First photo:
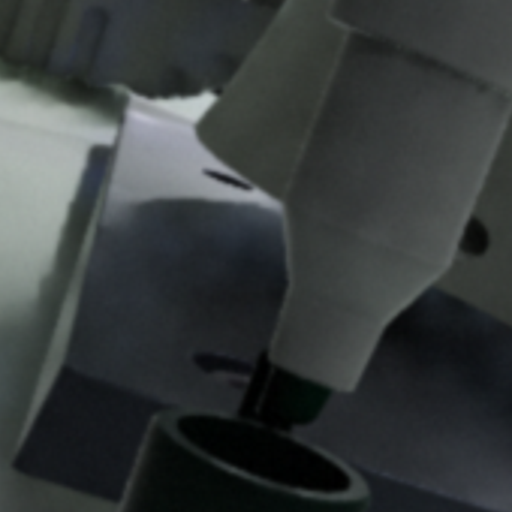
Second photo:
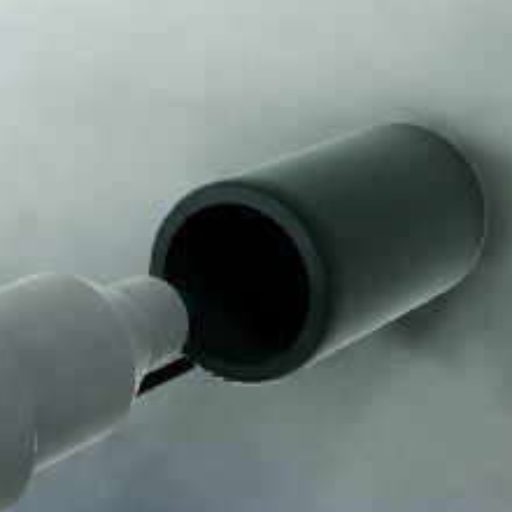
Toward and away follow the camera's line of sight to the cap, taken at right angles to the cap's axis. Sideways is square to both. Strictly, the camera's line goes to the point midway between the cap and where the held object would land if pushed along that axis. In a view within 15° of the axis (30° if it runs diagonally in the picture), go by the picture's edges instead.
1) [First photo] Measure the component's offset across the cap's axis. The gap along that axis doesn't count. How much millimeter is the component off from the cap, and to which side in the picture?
1.1 mm to the right

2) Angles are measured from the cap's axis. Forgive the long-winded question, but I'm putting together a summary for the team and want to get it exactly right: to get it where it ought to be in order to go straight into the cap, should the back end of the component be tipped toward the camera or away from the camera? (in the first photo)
Toward

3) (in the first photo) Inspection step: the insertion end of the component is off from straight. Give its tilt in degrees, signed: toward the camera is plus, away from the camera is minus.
4°

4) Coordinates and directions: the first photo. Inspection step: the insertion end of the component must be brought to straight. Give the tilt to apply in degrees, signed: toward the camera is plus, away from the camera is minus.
-4°

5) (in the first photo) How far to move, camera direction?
4.0 mm toward the camera.

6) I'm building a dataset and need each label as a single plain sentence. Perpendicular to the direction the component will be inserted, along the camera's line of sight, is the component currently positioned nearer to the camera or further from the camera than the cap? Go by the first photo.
It is positioned further from the camera.

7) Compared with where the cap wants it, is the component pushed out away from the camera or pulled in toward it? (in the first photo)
Pushed out
